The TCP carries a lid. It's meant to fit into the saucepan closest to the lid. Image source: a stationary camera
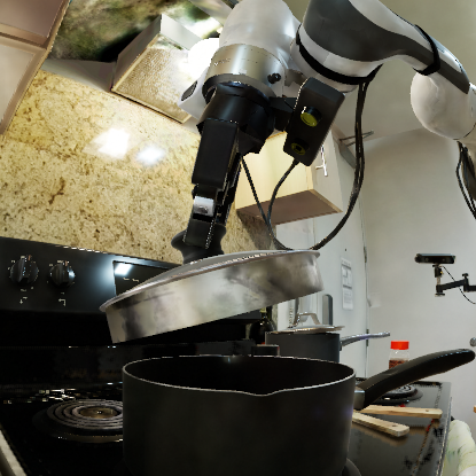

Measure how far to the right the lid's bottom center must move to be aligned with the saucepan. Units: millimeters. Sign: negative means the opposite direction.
20.0
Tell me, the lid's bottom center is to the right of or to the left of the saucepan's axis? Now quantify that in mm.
left, 20.0 mm
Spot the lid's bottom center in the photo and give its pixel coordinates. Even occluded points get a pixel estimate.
[219, 317]
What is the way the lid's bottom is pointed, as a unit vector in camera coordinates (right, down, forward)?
[0.24, 0.97, -0.07]
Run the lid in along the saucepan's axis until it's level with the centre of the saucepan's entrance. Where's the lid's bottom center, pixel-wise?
[218, 367]
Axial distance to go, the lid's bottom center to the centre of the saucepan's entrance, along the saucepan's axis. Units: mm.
45.7 mm
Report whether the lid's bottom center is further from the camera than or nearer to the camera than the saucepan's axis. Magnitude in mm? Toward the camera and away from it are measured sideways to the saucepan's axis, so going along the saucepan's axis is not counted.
Hard to tell from this view: probably between 5.0 mm nearer and 25.0 mm further. I'd look again from closer, or from another side.
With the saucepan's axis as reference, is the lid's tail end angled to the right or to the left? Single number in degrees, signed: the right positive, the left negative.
-14.5
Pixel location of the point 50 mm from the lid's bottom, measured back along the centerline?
[205, 265]
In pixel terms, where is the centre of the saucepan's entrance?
[240, 368]
